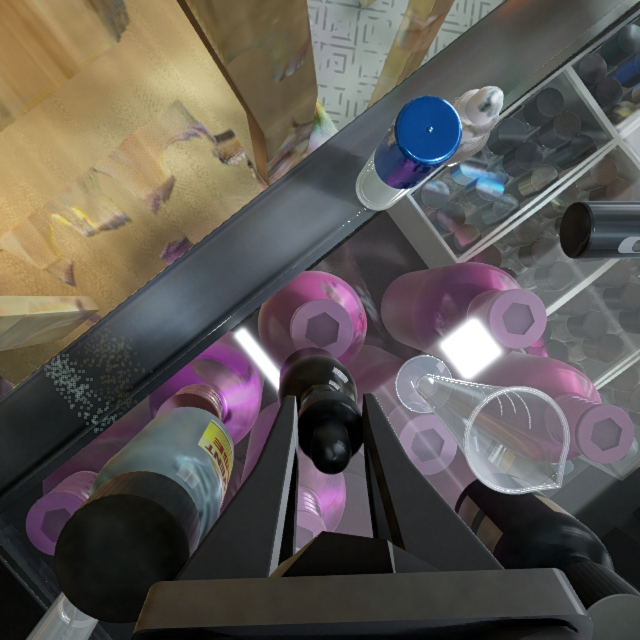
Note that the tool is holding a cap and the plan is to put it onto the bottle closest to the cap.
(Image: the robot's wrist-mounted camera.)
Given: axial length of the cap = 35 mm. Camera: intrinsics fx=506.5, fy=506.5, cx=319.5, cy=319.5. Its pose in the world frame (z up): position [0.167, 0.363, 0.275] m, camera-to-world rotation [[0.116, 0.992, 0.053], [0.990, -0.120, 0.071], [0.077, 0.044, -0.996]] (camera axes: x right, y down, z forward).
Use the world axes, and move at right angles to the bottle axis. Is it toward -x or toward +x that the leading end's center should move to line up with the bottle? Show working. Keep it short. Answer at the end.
Move to the right ≈ 0.0 mm, along [0.12, 0.99, 0.00]
Move toward the bottom of the picture ≈ 2.2 mm, along [0.99, -0.12, 0.00]
x: 0.0 × 0.12 + 2.2 × 0.99 = 2.2 mm
Final answer: +x
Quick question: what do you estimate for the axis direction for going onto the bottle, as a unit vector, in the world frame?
[0.00, 0.00, -1.00]
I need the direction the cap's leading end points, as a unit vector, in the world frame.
[-0.05, 0.09, -0.99]
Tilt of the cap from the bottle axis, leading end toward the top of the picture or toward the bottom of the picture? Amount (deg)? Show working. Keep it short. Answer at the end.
Leading end at x=329, y=421
30 mm back along its center line: x=331, y=454
If it were straight, that would be at x=340, y=447
The difference has a component of 6.6 px toward the bottom of the picture
At about 3.52 px/mm, that's 6.6 / 3.52 = 1.9 mm
Its tail end leans asin(1.9 / 30) = 4° that way, so its leading end points toward the top of the picture
Final answer: Up, 4°
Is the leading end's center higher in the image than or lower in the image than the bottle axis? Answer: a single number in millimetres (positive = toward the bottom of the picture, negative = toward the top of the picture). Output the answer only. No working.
-2.2
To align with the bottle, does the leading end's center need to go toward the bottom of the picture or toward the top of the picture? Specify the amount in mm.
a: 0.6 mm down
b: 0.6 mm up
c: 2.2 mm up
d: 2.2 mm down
d
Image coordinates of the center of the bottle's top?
x=322, y=409
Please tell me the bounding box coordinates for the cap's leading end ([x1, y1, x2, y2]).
[297, 389, 362, 452]
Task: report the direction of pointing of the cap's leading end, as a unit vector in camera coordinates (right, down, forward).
[0.01, -0.11, 0.99]
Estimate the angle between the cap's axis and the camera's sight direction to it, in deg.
17°
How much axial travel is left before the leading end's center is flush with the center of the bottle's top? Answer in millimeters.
Can't tell exactly from nearly end-on: probably 17 to 38 mm. A look from the side would help.
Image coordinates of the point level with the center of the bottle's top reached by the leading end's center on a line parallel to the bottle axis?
x=322, y=403
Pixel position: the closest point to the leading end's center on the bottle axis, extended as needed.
x=329, y=427
